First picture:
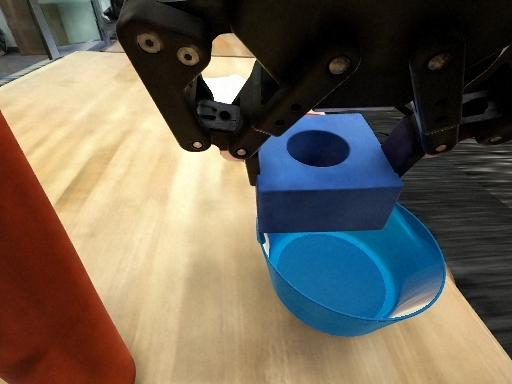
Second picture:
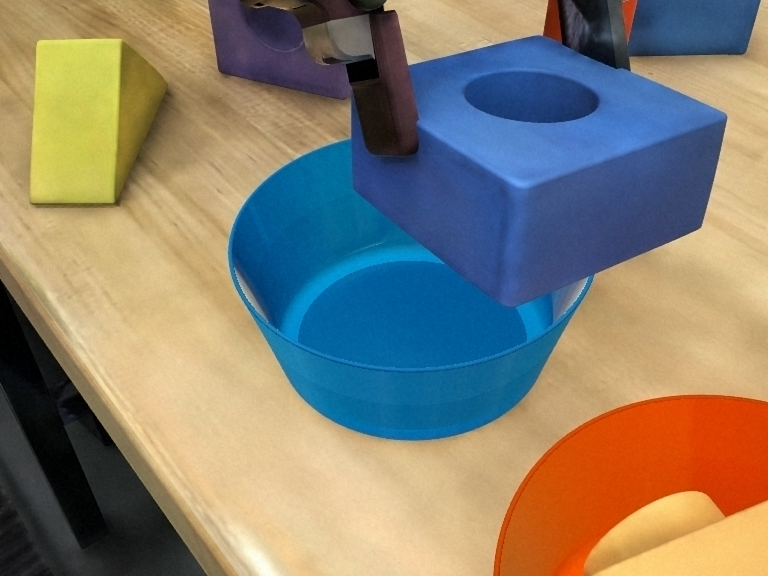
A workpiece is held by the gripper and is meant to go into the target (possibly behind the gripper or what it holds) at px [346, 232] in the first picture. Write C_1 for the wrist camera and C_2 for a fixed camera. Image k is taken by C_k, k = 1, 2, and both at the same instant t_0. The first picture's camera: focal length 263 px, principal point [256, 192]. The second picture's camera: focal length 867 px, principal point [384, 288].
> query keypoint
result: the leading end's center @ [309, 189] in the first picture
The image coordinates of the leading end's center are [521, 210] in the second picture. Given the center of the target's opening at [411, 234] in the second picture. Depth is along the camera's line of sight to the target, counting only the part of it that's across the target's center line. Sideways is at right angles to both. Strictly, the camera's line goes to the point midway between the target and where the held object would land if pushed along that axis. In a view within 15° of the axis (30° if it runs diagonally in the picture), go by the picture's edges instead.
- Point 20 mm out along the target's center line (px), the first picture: [355, 210]
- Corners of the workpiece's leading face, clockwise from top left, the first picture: [255, 158], [350, 155], [384, 231], [256, 235]
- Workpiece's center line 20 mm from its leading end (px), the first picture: [313, 167]
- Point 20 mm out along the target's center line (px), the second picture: [411, 184]
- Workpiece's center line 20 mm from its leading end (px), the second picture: [528, 150]
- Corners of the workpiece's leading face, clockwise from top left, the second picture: [348, 192], [532, 134], [706, 228], [506, 315]
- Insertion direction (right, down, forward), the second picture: [0.02, 0.73, 0.68]
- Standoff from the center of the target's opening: 15.7 mm
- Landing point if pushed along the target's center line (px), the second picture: [517, 249]
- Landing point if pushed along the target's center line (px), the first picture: [306, 206]
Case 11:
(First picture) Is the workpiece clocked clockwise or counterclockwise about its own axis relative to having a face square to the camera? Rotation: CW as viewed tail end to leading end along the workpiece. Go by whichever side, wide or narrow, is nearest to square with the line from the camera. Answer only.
Counterclockwise
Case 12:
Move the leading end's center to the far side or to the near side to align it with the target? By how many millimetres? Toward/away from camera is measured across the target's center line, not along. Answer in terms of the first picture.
Near side, 13.7 mm
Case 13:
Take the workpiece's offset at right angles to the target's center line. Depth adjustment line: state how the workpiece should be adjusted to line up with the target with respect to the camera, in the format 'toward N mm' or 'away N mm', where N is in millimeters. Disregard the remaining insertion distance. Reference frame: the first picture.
toward 13.7 mm
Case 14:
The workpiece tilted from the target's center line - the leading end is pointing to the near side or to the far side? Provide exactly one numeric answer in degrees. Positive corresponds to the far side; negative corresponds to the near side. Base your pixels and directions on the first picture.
+7
